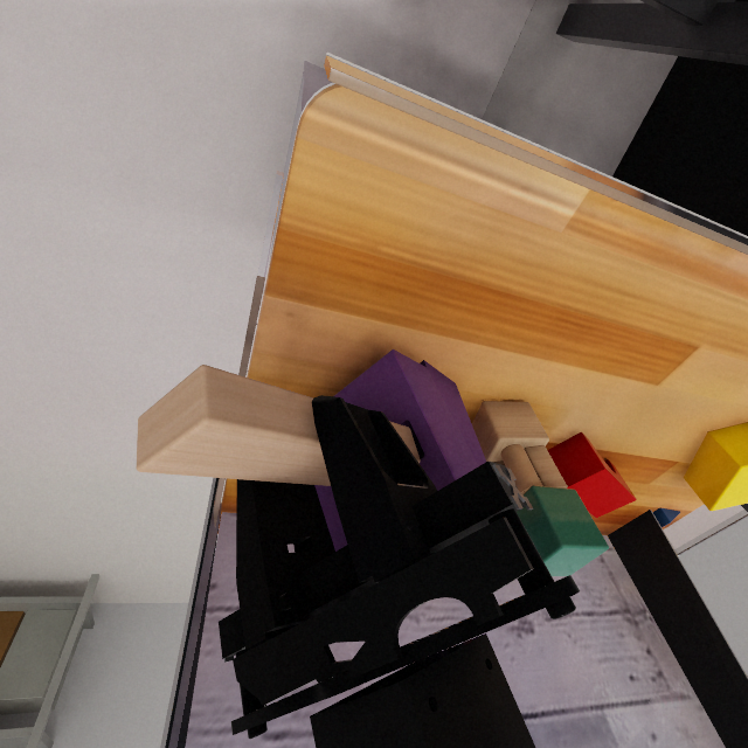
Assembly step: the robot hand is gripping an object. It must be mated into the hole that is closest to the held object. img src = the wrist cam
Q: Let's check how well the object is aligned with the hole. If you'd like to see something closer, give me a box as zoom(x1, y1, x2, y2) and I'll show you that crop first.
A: zoom(140, 310, 490, 660)
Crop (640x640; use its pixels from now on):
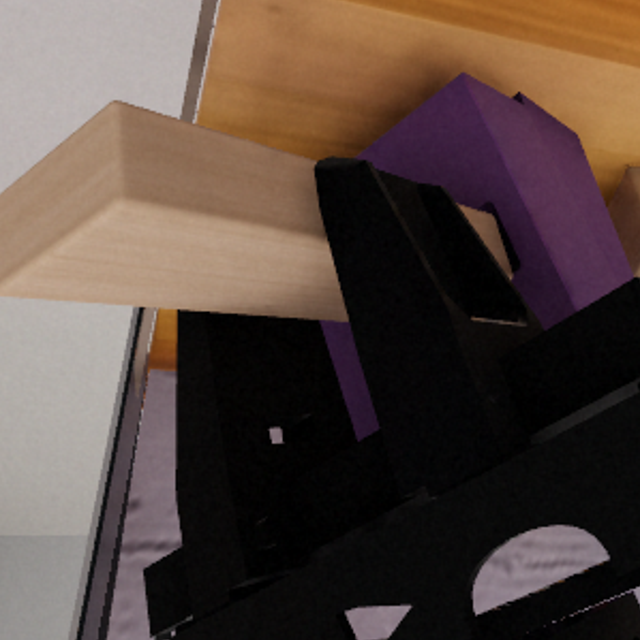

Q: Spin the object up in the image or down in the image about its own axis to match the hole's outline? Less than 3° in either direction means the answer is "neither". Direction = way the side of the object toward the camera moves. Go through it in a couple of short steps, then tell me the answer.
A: Across its leading end, its midline runs from [443, 239] to [461, 304]
Matched to the hole, that would run from [440, 241] to [464, 302]
So it's rolled about 7° down in the image
Final answer: Up

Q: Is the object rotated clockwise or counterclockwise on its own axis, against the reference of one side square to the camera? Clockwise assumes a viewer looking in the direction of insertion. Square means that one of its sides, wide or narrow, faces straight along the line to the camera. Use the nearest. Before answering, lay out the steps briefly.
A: Across its leading end, its midline runs from [443, 239] to [461, 304]
Square to the camera, that would run from [457, 237] to [446, 306]
So it's rolled about 30° counterclockwise
Final answer: Counterclockwise

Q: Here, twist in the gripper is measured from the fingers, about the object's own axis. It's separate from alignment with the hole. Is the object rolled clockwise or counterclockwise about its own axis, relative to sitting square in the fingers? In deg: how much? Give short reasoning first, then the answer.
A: Across its leading end, its midline runs from [443, 239] to [461, 304]
Square in the fingers, that would run from [439, 241] to [464, 302]
So it's rolled about 7° clockwise
Final answer: Clockwise, 7°

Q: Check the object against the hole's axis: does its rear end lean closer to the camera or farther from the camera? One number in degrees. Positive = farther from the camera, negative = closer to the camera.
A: 0

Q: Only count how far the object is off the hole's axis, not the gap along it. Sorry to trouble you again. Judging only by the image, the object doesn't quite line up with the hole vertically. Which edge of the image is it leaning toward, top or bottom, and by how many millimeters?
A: Bottom, 0.9 mm

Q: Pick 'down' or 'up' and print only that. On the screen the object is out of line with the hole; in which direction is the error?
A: down
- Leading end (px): [451, 271]
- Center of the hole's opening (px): [453, 267]
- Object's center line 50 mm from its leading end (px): [280, 240]
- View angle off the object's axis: 35°

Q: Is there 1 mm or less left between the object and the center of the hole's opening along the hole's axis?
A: Yes
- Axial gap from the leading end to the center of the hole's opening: 0.6 mm
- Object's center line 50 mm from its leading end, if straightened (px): [280, 242]
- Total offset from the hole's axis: 0.9 mm
